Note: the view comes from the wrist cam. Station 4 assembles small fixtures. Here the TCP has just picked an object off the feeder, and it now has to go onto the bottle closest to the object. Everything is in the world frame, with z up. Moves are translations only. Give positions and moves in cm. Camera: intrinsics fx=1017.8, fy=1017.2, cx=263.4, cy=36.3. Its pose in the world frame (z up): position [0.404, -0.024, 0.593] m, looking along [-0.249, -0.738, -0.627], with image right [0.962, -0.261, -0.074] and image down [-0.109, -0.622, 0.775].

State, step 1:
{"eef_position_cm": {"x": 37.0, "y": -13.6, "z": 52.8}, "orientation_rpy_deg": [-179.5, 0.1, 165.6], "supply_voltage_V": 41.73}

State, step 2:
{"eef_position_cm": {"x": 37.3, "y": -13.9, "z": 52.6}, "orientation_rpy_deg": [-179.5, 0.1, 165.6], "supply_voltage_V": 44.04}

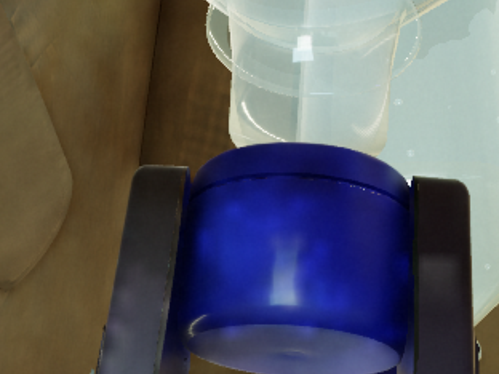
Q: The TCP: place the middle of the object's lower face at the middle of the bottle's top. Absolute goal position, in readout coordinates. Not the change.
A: {"x": 37.2, "y": -14.5, "z": 51.4}

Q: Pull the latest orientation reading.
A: [-179.5, 0.1, 165.6]

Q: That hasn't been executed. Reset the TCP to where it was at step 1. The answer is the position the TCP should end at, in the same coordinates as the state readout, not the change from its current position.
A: {"x": 37.0, "y": -13.6, "z": 52.8}
